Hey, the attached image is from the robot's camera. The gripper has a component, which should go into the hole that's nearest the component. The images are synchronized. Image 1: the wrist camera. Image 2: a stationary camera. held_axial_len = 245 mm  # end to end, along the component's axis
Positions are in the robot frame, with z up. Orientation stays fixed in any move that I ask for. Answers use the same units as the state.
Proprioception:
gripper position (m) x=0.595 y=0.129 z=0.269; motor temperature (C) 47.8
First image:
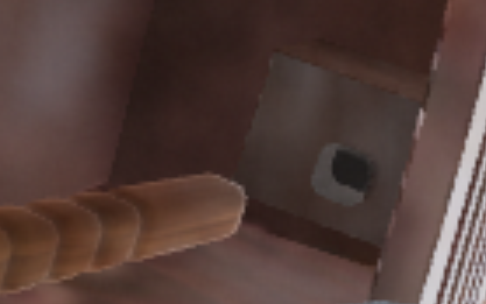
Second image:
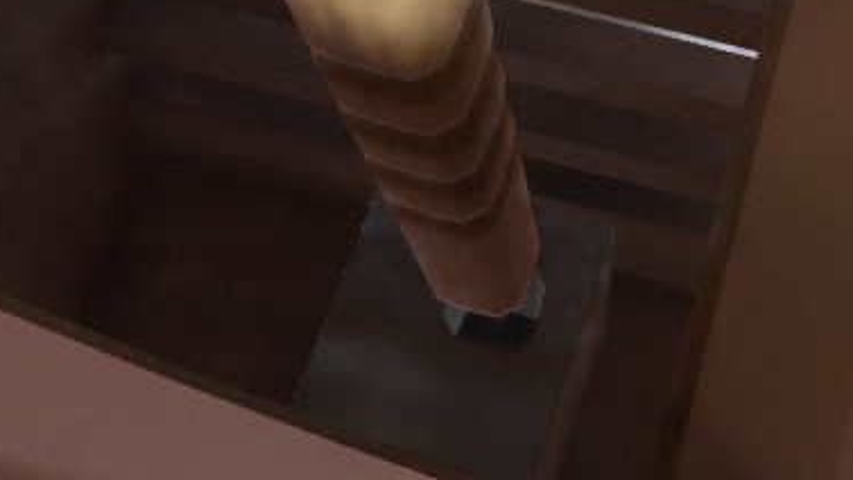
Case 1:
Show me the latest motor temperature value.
47.8 C
